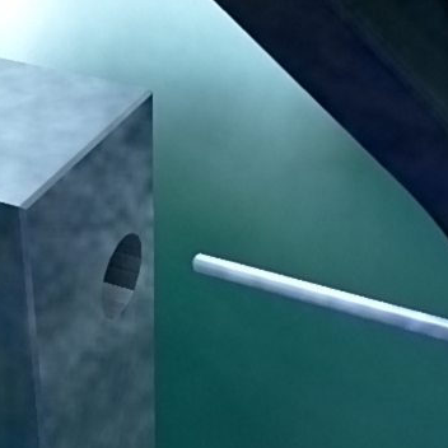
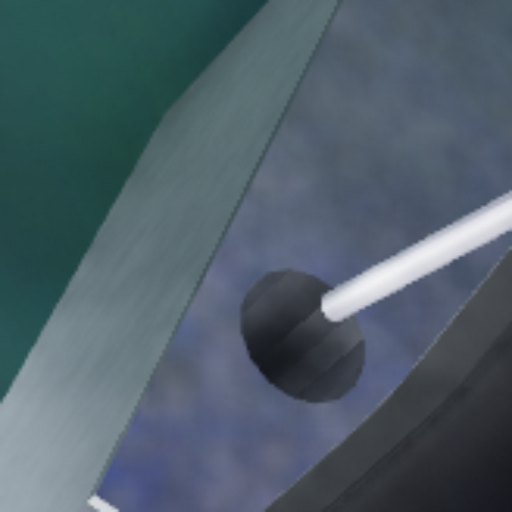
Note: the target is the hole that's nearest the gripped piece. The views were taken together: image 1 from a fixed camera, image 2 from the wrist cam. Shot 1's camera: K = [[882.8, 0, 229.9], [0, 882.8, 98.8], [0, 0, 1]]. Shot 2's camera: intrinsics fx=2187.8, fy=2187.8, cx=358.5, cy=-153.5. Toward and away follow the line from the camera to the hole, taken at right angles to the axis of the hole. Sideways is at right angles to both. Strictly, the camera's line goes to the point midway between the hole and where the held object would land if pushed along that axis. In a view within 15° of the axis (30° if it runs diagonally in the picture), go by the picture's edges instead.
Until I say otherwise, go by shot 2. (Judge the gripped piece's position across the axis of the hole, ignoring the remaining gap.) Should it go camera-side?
No.
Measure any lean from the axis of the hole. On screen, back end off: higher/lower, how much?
Lower, 8°
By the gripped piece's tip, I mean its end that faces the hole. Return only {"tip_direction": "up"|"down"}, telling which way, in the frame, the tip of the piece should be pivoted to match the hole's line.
{"tip_direction": "down"}
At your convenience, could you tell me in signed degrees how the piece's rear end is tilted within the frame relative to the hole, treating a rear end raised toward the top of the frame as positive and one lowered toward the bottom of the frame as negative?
-8°
